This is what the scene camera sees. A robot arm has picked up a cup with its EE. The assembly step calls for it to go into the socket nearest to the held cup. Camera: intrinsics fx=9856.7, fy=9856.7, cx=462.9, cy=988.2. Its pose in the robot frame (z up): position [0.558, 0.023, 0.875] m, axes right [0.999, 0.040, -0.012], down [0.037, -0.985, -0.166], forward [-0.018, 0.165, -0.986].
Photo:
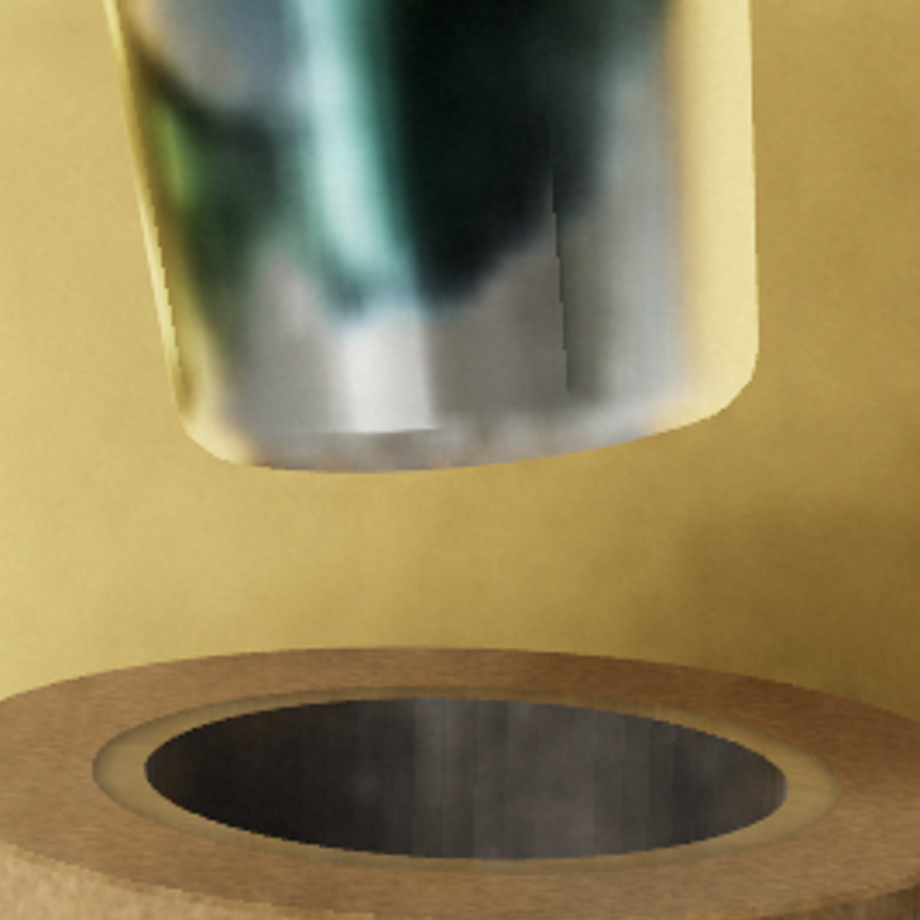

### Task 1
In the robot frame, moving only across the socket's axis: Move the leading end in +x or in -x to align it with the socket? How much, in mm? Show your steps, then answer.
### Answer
Move right ≈ 0.6 mm, along [1.00, 0.01, -0.02]
Move away from the camera ≈ -0.2 mm, along [-0.02, 0.43, -0.90]
x: 0.6 × 1.0 + -0.2 × -0.02 = 0.6 mm
=> +x, 0.6 mm
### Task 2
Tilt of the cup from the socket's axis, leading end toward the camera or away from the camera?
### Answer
toward
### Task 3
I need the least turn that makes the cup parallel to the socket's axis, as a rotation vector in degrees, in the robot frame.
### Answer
[3, 3, -7]
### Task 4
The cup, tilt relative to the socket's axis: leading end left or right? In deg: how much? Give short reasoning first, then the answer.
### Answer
Leading end at (471, 427)
30 mm back along its center line: (437, 89)
If it were straight, that would be at (481, 91)
The difference has a component of 44.1 px left
At about 11.43 px/mm, that's 44.1 / 11.43 = 3.9 mm
Its back end leans asin(3.9 / 30) = 7° that way, so its leading end points right
=> right, 7 deg
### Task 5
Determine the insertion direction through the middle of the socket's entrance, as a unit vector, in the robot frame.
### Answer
[0.00, -0.90, -0.43]
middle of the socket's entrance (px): (466, 776)
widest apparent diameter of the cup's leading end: 545 px
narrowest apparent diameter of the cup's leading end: 89 px
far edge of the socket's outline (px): (469, 698)
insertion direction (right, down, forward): [-0.03, 0.96, 0.27]
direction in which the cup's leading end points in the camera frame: [0.10, 0.97, 0.22]
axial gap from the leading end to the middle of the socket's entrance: 31.8 mm
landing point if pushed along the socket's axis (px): (459, 775)
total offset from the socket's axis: 0.7 mm
